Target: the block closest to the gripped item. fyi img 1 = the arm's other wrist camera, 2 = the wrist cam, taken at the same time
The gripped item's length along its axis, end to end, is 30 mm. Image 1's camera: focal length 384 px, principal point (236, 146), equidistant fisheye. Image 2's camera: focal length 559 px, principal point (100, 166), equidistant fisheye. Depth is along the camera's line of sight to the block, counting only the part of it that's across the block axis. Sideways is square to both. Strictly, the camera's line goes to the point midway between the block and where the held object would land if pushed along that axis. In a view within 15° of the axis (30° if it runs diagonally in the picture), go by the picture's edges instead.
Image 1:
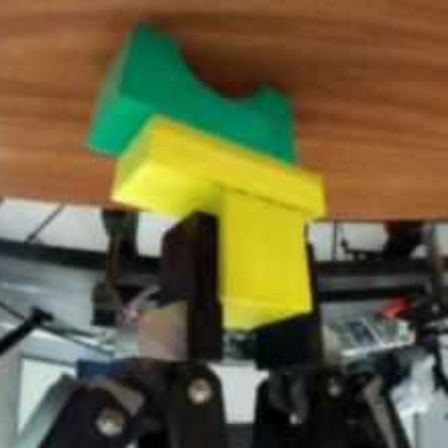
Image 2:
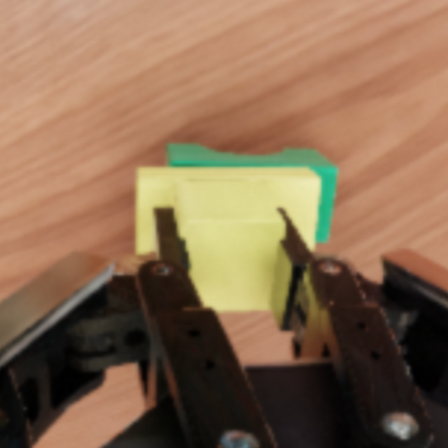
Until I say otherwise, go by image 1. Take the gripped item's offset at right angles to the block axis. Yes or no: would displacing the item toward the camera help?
Yes
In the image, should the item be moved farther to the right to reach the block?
No
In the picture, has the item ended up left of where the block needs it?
No
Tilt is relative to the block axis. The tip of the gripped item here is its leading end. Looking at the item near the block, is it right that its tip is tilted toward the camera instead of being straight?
No
